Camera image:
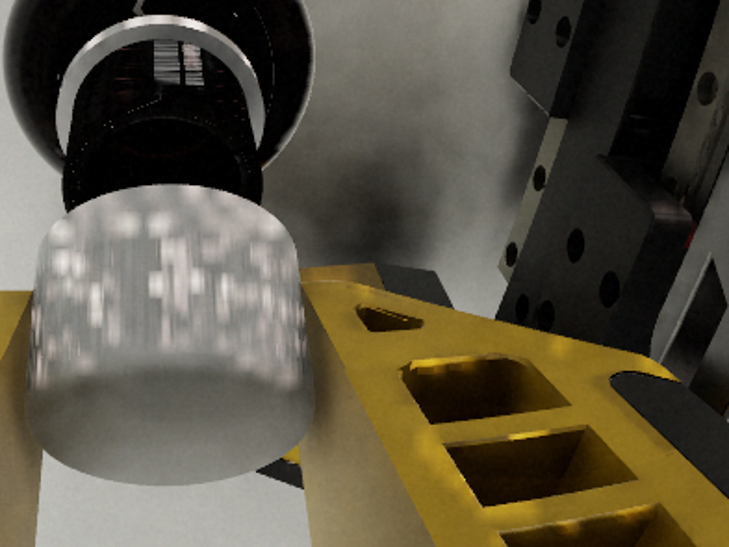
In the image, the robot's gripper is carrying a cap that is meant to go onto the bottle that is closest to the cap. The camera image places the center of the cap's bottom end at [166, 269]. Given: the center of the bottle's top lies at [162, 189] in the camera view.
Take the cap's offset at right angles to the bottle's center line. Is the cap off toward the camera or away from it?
away

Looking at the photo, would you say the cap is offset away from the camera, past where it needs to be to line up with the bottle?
Yes

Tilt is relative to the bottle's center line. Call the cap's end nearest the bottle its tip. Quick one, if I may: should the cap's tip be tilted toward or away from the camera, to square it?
Away

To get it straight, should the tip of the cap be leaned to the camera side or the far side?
Lean it 17.9° to the far side.
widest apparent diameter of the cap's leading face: 261 px
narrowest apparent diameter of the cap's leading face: 155 px
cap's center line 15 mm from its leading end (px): [169, 392]
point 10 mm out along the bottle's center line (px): [163, 237]

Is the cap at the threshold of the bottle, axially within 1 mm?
no
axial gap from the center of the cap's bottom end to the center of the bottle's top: 12 mm
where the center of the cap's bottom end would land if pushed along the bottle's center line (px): [164, 210]
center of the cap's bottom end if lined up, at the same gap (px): [164, 248]
